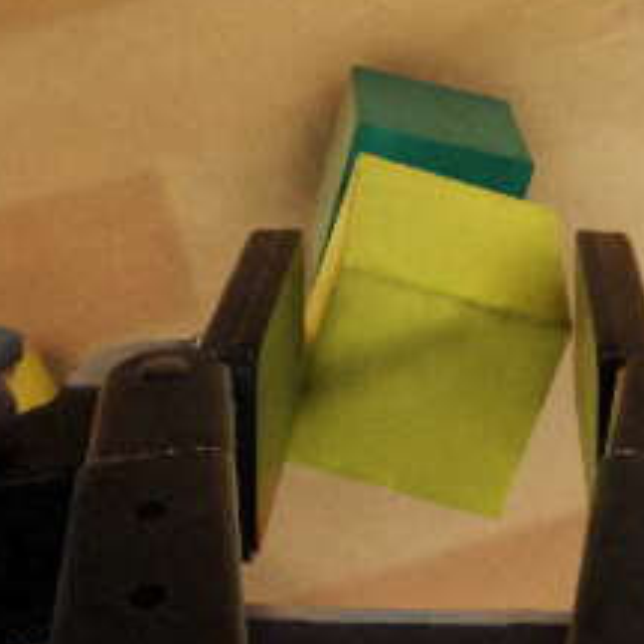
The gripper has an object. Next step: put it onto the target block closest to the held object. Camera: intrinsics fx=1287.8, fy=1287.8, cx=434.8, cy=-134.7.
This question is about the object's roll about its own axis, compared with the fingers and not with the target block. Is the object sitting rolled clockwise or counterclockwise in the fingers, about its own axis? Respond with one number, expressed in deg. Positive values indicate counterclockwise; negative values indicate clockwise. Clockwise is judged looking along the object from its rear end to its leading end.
-18
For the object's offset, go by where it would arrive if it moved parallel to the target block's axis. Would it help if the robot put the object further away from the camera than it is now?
Yes
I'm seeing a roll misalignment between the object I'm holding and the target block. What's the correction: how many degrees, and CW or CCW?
2° CCW
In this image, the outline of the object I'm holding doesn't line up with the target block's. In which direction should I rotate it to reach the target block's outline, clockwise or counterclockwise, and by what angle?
Counterclockwise, 2°.
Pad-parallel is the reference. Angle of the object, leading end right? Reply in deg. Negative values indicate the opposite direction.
0
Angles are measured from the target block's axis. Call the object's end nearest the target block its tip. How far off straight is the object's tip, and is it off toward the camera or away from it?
3°, toward the camera
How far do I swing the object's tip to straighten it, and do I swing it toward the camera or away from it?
3°, away from the camera
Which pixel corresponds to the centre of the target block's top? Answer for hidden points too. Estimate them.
[423, 230]
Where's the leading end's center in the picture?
[427, 267]
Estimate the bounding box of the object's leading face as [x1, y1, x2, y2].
[302, 149, 557, 378]
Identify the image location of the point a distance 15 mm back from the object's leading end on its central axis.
[425, 328]
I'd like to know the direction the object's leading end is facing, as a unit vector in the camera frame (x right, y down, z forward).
[0.02, -0.24, 0.97]
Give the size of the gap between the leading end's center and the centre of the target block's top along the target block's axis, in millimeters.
18
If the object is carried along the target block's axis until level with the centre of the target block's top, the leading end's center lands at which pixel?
[418, 211]
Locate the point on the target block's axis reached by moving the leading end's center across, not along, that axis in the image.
[433, 287]
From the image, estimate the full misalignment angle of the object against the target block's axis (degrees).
7
